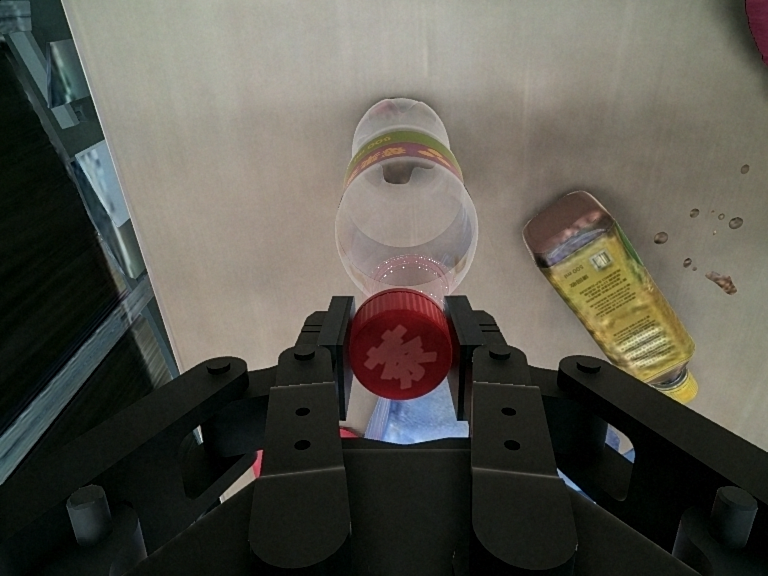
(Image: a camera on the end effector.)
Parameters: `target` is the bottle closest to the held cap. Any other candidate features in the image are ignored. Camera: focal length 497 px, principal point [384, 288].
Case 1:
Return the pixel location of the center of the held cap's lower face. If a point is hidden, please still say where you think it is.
[399, 332]
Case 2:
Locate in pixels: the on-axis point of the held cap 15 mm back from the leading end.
[400, 356]
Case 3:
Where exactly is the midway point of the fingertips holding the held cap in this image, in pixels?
[399, 332]
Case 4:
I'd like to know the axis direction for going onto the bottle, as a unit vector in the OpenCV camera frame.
[0.02, -0.51, 0.86]
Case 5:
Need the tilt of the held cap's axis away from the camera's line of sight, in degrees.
27 deg
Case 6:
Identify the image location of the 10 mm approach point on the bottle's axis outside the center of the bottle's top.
[413, 343]
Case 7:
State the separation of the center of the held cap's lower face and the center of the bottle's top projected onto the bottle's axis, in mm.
4.6 mm
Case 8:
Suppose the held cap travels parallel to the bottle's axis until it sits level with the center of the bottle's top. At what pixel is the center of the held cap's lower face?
[399, 323]
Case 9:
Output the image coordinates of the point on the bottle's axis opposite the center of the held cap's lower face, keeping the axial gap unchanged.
[413, 332]
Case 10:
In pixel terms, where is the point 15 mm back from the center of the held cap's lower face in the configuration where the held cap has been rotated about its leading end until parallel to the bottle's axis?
[400, 364]
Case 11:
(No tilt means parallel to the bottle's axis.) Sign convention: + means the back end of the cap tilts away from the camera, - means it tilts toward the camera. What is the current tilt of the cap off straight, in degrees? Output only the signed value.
-9
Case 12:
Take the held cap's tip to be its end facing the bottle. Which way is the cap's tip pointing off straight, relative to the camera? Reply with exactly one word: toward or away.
away
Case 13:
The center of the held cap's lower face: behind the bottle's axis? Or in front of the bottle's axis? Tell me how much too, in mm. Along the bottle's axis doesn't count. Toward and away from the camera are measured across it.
in front, 0.3 mm
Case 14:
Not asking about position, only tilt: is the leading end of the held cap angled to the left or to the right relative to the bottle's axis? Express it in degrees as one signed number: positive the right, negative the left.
-1
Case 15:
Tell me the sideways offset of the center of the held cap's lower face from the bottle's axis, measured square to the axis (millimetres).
4.1 mm
